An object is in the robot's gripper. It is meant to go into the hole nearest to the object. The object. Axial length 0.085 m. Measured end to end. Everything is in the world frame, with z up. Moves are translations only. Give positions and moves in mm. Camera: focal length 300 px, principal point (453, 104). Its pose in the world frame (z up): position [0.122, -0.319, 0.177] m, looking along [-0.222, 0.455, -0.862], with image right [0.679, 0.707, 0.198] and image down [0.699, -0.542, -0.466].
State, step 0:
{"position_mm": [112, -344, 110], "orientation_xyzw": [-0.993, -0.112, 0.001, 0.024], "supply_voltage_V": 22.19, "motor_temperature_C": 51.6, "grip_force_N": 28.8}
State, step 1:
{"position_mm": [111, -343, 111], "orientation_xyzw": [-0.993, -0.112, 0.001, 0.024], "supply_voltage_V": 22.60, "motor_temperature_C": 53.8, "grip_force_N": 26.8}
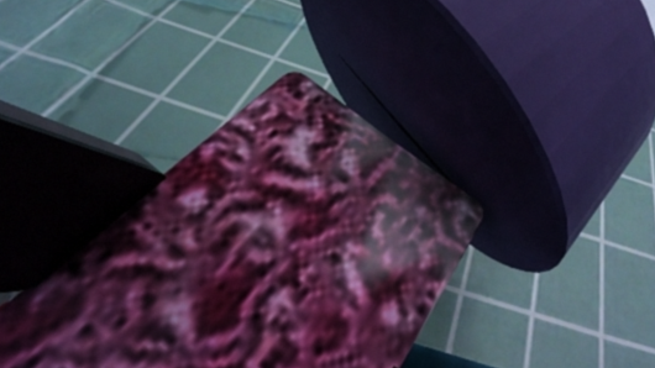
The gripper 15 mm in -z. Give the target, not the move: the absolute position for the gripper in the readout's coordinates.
[111, -343, 96]
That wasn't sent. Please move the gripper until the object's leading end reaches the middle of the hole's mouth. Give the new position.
[110, -337, 105]
